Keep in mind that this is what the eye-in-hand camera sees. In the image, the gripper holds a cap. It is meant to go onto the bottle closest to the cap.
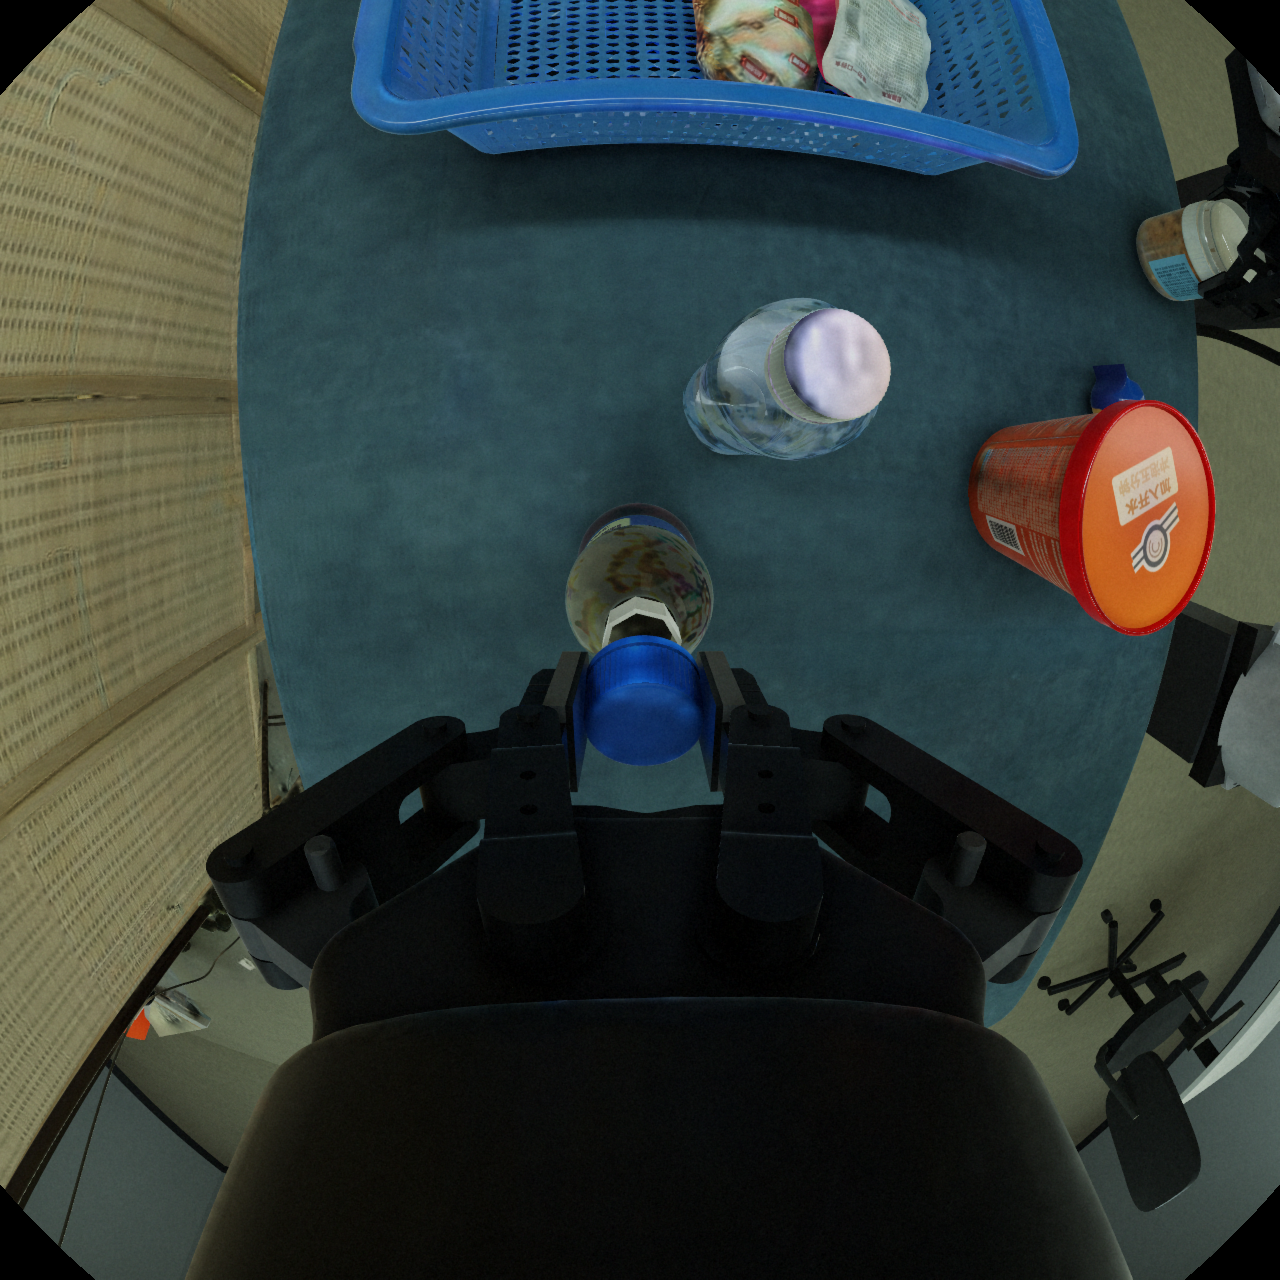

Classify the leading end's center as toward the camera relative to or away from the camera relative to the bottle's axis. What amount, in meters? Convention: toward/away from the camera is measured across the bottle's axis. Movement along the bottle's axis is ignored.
0.0001 m toward

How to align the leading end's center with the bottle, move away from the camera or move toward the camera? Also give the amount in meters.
0.0001 m away

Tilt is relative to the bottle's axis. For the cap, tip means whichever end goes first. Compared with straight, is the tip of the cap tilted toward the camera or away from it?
The tip is tilted 17° toward the camera.

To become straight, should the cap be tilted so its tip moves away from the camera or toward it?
It should be tilted so its tip moves away from the camera.
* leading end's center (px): [642, 681]
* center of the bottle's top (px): [641, 647]
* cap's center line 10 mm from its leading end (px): [643, 706]
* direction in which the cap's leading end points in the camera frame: [-0.02, -0.59, 0.81]
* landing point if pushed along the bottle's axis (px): [641, 647]
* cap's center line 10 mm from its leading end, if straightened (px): [643, 696]
